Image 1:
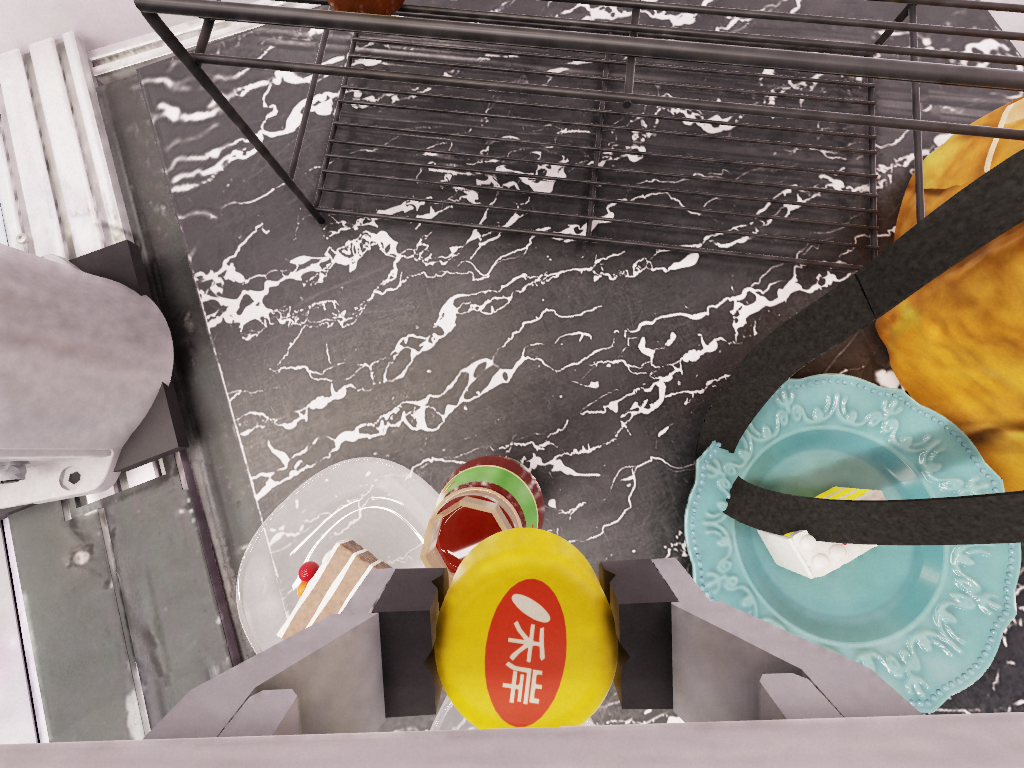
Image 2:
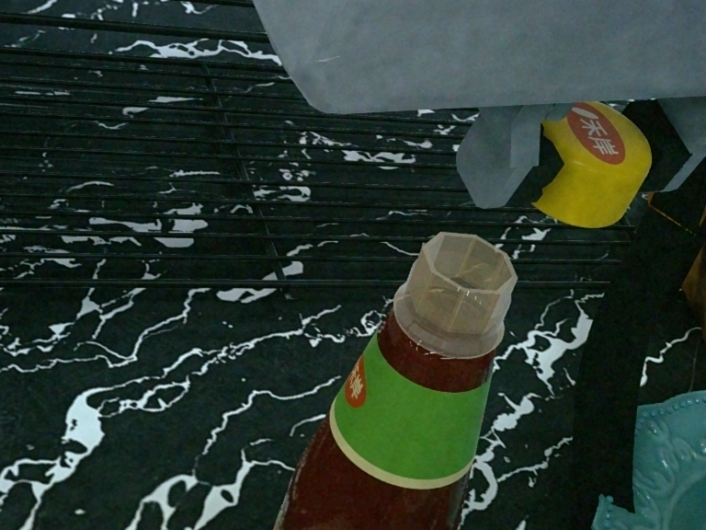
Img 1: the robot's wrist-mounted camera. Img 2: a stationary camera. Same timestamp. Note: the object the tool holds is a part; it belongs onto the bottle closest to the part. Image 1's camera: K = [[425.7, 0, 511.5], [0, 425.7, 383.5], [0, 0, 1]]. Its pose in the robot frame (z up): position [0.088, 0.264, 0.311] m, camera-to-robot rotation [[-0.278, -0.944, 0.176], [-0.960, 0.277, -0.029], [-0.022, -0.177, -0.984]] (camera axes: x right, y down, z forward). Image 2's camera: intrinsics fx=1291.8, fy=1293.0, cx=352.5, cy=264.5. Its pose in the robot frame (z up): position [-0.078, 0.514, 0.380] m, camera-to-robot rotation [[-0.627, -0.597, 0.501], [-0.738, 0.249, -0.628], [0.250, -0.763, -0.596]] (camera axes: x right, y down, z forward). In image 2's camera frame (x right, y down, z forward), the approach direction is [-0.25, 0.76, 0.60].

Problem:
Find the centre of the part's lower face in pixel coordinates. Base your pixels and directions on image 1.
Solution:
(525, 605)

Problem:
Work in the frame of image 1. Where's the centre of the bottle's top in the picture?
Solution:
(467, 549)

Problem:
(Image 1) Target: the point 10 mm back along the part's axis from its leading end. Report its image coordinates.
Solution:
(525, 630)

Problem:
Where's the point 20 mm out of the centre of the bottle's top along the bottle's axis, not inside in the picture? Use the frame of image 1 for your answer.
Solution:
(455, 567)

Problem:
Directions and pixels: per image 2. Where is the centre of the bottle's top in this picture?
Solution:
(470, 262)

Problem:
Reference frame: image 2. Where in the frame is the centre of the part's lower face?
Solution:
(567, 184)

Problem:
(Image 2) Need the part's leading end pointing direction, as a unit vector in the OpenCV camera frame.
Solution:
[-0.29, 0.69, 0.66]

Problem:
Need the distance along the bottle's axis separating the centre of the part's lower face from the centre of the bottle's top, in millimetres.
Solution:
28.1

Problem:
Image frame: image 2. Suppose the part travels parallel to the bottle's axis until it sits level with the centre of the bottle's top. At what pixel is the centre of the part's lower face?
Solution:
(529, 271)

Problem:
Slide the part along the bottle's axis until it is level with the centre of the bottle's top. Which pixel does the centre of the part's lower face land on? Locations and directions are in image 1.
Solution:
(524, 570)

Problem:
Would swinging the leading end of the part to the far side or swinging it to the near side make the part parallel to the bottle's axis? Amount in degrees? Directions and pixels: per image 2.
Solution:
4.3° to the near side

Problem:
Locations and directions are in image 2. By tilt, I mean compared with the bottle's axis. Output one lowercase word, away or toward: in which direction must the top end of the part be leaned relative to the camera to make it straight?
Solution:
away

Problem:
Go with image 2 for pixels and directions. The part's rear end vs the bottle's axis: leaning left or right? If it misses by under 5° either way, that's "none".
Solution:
none

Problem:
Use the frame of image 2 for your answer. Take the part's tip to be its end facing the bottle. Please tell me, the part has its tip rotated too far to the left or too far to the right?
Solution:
Too far to the left.

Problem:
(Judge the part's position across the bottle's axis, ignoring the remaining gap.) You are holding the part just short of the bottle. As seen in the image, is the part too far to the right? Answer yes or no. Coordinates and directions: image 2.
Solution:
Yes

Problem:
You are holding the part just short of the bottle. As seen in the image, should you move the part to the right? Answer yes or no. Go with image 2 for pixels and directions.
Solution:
No

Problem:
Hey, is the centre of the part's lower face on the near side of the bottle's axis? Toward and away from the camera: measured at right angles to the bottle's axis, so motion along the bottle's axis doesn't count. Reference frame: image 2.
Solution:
no

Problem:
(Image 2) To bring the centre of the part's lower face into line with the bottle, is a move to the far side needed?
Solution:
no
